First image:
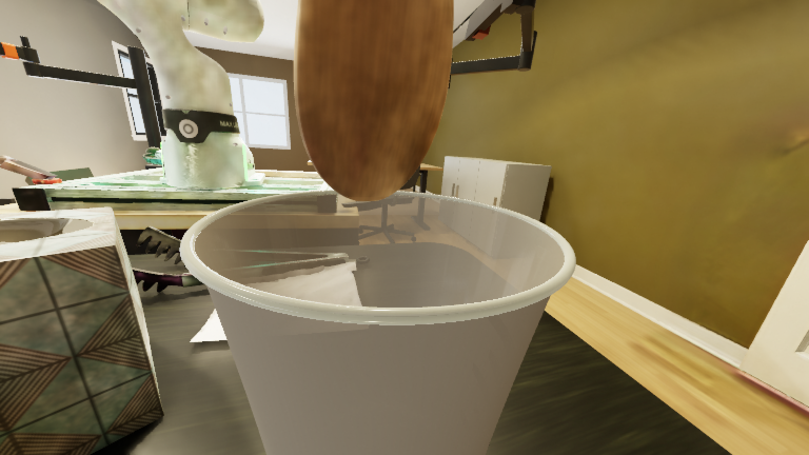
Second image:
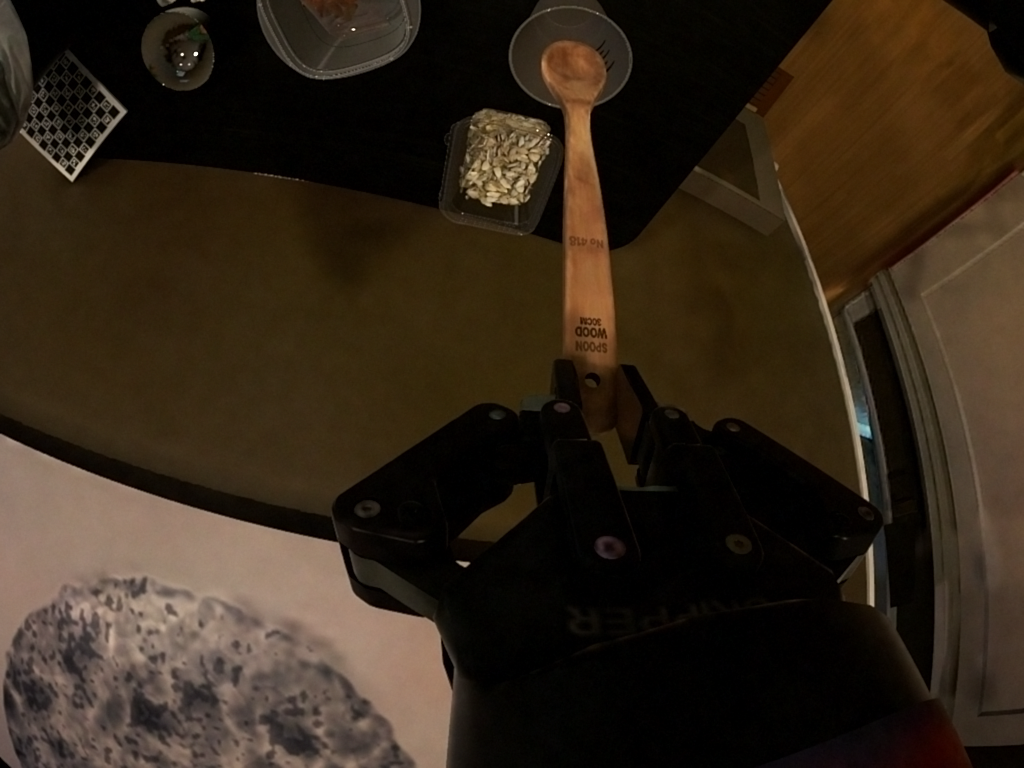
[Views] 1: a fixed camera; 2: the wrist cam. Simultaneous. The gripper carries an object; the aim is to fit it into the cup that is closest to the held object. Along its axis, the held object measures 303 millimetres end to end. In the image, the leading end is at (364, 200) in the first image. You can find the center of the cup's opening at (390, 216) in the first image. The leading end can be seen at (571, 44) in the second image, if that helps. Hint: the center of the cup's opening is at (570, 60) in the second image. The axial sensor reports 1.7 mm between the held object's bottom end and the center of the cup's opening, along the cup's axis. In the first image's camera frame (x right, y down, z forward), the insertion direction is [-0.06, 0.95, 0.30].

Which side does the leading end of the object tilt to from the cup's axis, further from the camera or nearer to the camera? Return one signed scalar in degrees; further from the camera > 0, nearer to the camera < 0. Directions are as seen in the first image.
2

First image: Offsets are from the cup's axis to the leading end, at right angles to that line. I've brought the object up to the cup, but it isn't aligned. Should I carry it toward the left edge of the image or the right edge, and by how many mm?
The right edge, 8.4 mm

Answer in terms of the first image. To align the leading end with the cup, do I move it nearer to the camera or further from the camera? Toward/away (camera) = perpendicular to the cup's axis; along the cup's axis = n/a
nearer

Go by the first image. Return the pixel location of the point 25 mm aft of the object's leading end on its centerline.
(370, 124)

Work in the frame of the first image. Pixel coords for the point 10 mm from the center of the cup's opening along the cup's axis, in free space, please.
(391, 183)

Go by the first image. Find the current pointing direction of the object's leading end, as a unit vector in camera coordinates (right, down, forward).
[-0.12, 0.94, 0.33]

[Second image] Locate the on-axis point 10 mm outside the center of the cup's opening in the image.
(570, 65)

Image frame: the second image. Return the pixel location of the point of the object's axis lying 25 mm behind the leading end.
(572, 56)

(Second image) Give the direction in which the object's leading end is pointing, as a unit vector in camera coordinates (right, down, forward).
[0.06, -0.93, 0.37]

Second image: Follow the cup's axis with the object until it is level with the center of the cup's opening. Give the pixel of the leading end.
(571, 43)

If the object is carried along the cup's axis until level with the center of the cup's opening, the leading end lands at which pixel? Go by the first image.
(364, 205)

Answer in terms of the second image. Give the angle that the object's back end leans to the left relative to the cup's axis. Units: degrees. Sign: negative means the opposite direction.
-1

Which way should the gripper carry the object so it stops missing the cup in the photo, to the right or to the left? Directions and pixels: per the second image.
It should carry it to the left.

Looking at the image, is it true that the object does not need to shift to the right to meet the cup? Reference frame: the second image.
Yes

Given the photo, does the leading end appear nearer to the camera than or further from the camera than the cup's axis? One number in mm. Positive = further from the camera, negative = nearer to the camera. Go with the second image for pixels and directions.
-16.1
